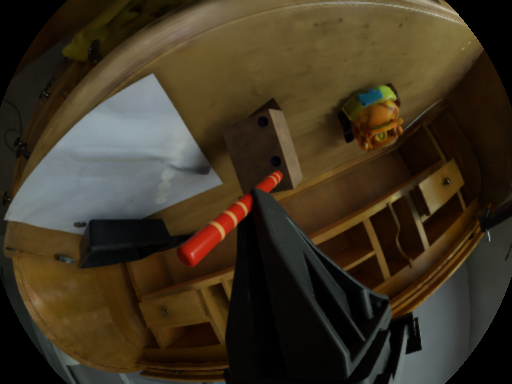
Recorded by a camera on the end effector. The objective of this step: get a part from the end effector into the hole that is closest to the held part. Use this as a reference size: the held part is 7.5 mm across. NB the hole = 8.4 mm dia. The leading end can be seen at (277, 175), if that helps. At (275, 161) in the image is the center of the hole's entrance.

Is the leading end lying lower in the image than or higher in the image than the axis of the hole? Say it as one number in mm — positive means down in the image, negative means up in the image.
4.2

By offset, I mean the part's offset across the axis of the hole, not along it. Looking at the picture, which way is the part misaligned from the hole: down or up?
Down

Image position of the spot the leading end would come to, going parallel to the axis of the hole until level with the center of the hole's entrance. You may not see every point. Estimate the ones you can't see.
(286, 168)

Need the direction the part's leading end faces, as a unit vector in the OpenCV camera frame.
[0.41, -0.35, 0.84]

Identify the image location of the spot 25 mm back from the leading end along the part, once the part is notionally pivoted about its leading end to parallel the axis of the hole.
(262, 188)

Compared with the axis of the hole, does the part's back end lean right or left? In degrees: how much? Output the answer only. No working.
1° right

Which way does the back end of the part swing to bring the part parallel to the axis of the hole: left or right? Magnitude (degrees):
1° left

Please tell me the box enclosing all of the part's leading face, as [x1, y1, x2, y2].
[272, 170, 283, 180]

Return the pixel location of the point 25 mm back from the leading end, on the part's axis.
(263, 188)

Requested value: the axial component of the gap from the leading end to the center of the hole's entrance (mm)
19.9

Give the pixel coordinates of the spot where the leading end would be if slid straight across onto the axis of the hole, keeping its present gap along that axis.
(265, 167)

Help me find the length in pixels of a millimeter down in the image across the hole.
1.3

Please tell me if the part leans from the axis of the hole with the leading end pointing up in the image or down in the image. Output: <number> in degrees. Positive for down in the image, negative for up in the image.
0

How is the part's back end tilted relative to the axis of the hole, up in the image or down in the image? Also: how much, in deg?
0°
